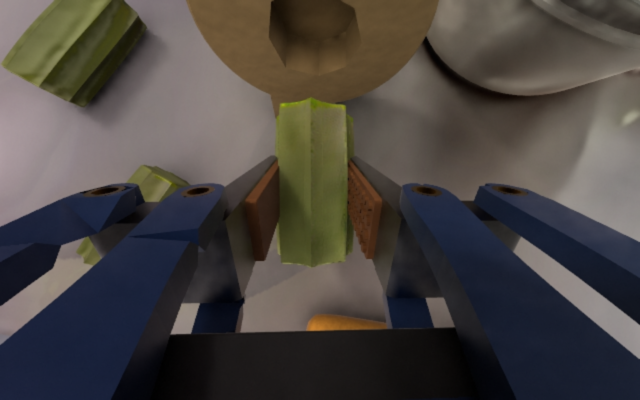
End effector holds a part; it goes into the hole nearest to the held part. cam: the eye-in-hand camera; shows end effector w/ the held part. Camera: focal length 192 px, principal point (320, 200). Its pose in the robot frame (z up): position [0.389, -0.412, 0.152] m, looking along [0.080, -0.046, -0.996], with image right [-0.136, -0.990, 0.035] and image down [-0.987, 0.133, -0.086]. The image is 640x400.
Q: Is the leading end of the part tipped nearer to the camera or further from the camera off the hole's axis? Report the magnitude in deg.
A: 6.2° nearer
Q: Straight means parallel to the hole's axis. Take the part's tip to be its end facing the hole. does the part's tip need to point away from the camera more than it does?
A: yes
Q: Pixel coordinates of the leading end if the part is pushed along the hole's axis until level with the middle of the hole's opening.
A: (314, 62)
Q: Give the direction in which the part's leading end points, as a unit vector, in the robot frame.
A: [0.99, -0.13, 0.11]
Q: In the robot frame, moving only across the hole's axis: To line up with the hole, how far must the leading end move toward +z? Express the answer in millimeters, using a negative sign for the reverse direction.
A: 11.7
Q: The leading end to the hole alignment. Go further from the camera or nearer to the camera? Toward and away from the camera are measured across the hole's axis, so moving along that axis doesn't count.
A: Nearer
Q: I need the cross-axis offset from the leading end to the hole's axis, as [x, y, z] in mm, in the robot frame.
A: [0.1, 0.3, 11.7]
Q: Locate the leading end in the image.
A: (313, 115)
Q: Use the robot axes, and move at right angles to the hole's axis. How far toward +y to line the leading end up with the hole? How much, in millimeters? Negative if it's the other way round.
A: 0.3
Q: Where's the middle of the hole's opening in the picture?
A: (313, 41)
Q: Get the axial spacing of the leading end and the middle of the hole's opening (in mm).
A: 28.8
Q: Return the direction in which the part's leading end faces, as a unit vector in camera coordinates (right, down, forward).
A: [0.00, -1.00, -0.02]
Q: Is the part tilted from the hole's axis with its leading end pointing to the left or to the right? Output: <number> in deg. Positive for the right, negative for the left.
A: -1.2
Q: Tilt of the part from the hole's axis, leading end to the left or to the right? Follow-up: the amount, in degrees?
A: 1.2° left
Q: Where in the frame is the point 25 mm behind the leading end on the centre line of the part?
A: (313, 165)
